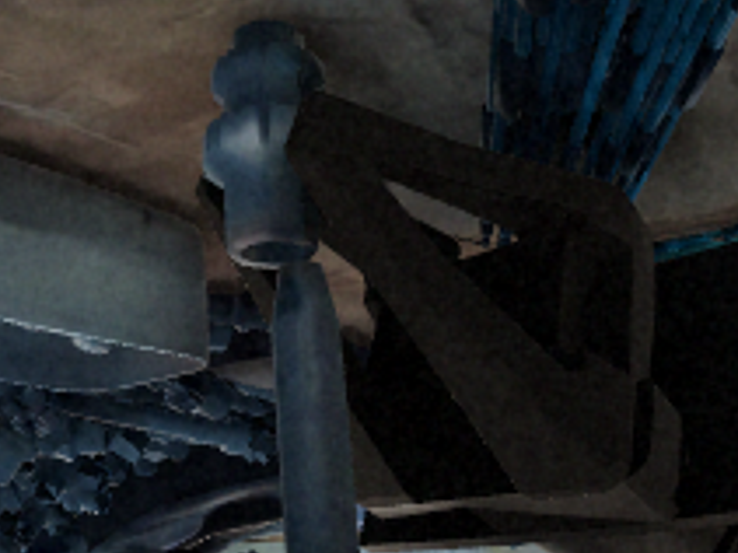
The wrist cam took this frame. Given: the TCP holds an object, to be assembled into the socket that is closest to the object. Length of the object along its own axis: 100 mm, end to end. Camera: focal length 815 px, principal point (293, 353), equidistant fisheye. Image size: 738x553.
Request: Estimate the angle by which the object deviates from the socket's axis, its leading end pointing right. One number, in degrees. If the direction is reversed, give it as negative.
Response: -2
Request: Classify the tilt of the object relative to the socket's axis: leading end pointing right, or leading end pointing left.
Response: left
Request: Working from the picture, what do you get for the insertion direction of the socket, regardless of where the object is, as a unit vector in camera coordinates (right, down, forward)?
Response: [-0.05, -0.97, 0.23]
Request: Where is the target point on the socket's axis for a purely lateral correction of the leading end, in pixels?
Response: (274, 282)
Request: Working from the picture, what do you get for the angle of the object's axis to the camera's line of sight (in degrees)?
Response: 70°
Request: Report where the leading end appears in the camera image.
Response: (300, 268)
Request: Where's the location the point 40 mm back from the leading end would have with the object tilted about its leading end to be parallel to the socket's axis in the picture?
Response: (313, 532)
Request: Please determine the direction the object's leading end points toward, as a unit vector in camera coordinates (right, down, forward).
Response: [-0.07, -0.97, 0.25]
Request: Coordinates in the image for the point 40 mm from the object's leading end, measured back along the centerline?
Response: (321, 531)
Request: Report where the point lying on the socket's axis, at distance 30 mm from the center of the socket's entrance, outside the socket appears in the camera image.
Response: (280, 436)
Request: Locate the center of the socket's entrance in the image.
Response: (273, 253)
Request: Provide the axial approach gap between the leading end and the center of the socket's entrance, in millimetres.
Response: 5.0 mm
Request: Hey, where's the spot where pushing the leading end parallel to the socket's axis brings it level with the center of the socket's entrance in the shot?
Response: (298, 238)
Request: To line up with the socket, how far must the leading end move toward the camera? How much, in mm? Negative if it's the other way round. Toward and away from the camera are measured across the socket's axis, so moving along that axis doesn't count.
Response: -6.0
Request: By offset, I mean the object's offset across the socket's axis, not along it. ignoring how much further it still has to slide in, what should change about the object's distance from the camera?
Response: make it farther
